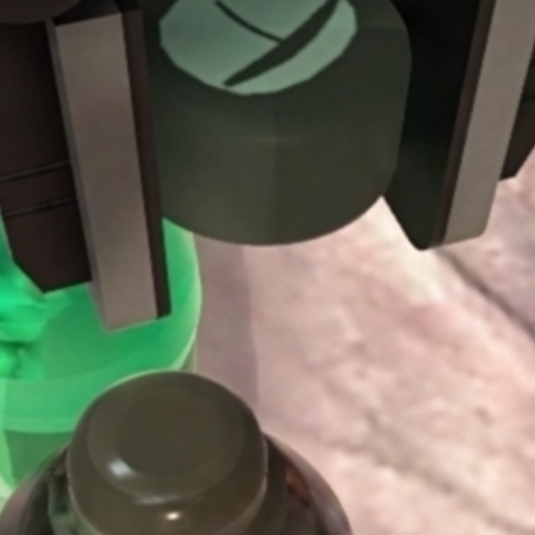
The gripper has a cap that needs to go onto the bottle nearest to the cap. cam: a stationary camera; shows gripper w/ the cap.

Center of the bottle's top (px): (165, 430)
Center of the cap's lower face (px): (256, 153)
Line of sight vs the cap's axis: 48°
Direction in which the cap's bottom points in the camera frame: [-0.07, 0.50, 0.86]
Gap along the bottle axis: 35.1 mm
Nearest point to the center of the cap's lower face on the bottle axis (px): (146, 225)
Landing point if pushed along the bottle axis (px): (253, 363)

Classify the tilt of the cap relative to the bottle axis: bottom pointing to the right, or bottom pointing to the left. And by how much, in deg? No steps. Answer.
0°

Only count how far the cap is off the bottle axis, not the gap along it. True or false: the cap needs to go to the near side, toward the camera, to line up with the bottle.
True
